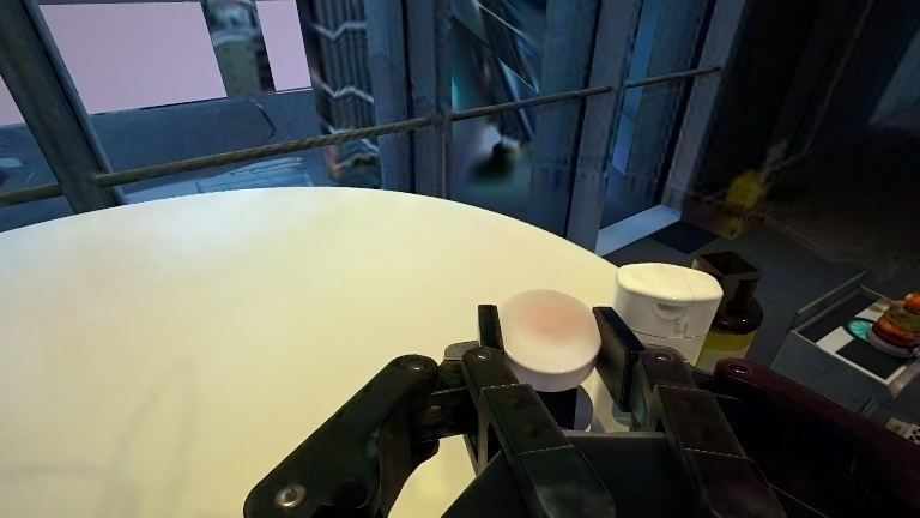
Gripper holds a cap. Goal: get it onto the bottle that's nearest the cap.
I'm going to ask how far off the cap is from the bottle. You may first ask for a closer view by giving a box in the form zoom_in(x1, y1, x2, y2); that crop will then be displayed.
zoom_in(430, 290, 650, 510)
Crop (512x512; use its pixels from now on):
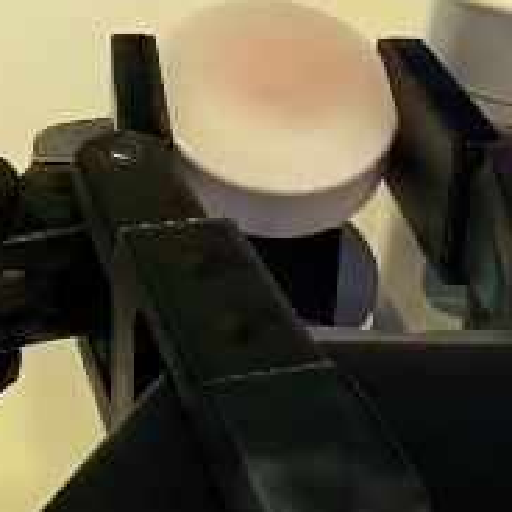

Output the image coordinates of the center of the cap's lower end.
x=264, y=131

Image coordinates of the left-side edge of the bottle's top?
x=178, y=241

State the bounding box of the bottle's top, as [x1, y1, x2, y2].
[177, 186, 378, 350]

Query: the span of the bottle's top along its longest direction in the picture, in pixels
206 px

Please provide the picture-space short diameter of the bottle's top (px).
158 px

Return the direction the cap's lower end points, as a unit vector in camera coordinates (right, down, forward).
[0.02, 0.74, 0.67]

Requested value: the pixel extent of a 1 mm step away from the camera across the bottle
4.5

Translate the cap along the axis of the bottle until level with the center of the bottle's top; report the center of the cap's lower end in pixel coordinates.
x=252, y=232

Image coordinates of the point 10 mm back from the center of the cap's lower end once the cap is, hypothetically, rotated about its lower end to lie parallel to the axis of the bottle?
x=269, y=85

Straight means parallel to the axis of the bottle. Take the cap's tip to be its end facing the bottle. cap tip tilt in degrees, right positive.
-2.2

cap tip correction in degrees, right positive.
2.2

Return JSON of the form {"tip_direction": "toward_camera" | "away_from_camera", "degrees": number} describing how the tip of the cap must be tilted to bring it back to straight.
{"tip_direction": "toward_camera", "degrees": 10.2}

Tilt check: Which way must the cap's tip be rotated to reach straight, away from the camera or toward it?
The tip must be rotated 10.2° toward the camera.

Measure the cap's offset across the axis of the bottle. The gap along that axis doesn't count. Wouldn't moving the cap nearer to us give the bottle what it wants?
Yes

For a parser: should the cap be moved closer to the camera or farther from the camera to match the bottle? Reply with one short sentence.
It should be moved closer to the camera.
